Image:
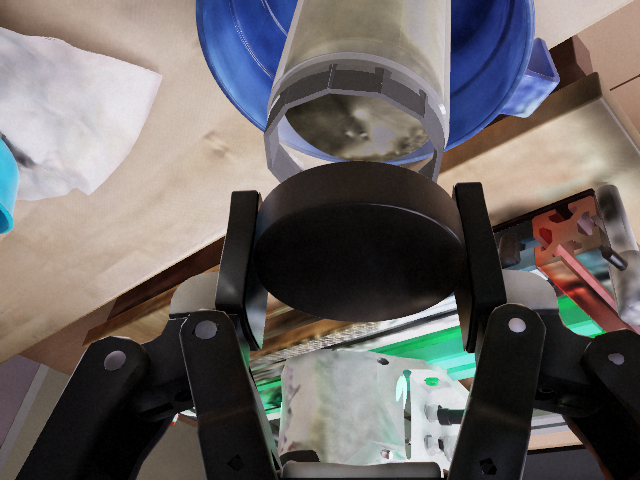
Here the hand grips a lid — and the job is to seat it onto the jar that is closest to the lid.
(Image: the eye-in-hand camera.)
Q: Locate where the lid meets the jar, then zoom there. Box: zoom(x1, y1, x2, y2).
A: zoom(140, 0, 470, 330)
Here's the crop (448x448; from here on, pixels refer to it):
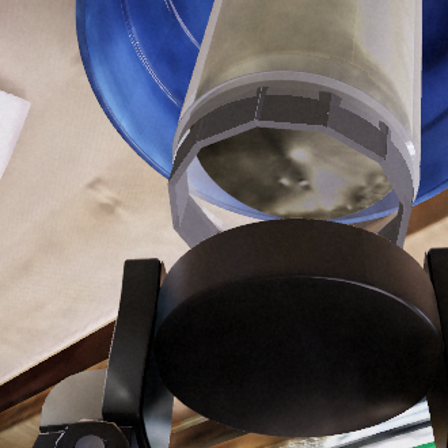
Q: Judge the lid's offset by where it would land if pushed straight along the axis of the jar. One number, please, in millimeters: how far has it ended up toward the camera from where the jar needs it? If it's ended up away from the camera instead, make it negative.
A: -11.4 mm
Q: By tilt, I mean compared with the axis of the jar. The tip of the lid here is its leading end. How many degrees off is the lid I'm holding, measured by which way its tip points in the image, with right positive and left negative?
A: -7°
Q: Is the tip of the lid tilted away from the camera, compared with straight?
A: Yes
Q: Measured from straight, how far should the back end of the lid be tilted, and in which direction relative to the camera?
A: 3°, away from the camera
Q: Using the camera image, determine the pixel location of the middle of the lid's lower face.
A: (295, 313)
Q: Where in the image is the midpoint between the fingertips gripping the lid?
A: (296, 273)
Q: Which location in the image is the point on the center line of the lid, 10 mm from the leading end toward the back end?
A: (296, 355)
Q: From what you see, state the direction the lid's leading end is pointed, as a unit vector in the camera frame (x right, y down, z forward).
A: [0.02, -0.78, 0.62]
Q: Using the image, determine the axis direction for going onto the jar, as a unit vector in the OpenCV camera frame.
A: [0.15, -0.80, 0.59]
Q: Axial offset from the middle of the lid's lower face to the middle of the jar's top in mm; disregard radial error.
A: 13.3 mm
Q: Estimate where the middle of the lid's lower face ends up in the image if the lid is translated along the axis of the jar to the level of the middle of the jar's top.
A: (303, 260)
